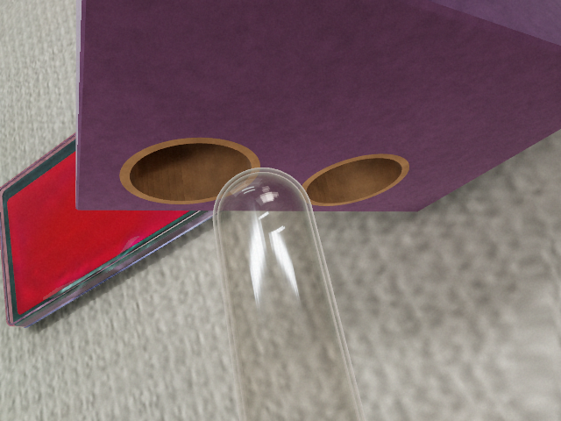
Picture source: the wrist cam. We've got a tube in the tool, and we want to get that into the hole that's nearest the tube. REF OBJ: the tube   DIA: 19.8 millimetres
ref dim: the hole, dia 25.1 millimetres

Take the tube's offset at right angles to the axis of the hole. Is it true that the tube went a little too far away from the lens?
No

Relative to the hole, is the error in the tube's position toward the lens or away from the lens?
Toward the lens

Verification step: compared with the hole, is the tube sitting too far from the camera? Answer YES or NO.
NO

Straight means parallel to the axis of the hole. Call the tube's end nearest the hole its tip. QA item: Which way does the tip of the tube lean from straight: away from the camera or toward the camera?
The tip leans 3.6° away from the camera.

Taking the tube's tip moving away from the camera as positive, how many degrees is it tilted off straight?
3.6°

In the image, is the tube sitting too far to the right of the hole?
Yes

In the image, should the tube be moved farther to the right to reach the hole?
No

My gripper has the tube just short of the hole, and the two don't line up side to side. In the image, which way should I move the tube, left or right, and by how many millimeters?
Left, 12.8 mm
